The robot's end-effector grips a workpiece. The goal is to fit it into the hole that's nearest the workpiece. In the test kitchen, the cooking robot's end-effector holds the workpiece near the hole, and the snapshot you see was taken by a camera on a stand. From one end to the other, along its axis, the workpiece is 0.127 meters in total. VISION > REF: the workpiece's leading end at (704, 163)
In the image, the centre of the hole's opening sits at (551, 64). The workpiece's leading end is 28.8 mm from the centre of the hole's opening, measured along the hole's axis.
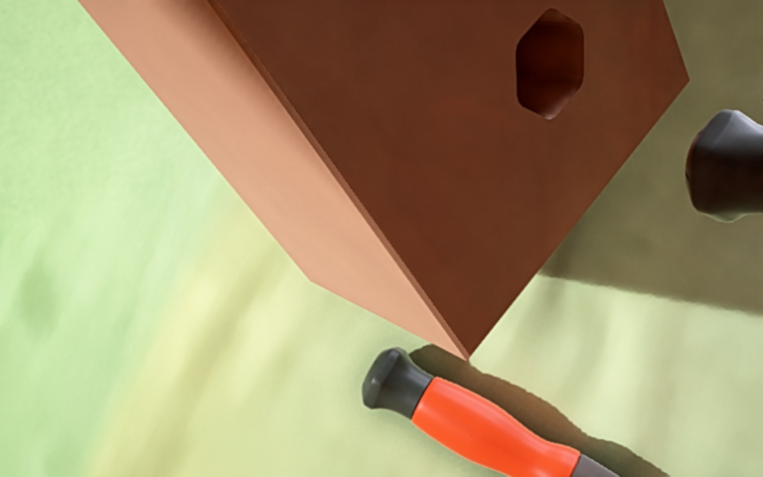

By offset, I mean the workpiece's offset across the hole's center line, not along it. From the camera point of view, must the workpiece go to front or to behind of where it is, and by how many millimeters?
To front, 6.3 mm
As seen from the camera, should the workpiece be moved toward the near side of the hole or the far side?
near
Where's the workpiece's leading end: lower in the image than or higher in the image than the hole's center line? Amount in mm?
lower, 11.3 mm
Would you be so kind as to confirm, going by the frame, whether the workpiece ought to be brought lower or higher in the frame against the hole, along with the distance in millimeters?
Higher, 11.3 mm
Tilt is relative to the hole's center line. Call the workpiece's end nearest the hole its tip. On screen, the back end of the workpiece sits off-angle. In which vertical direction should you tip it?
Down
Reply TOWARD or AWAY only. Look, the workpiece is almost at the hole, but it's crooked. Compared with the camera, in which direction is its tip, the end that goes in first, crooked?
TOWARD
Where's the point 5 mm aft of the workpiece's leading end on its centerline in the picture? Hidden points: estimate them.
(734, 167)
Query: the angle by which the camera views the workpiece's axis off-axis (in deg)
62 degrees
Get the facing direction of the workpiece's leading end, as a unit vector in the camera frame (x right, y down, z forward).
[-0.66, -0.19, 0.73]
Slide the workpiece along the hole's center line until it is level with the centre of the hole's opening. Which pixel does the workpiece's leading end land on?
(560, 133)
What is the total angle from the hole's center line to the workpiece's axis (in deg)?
4 degrees
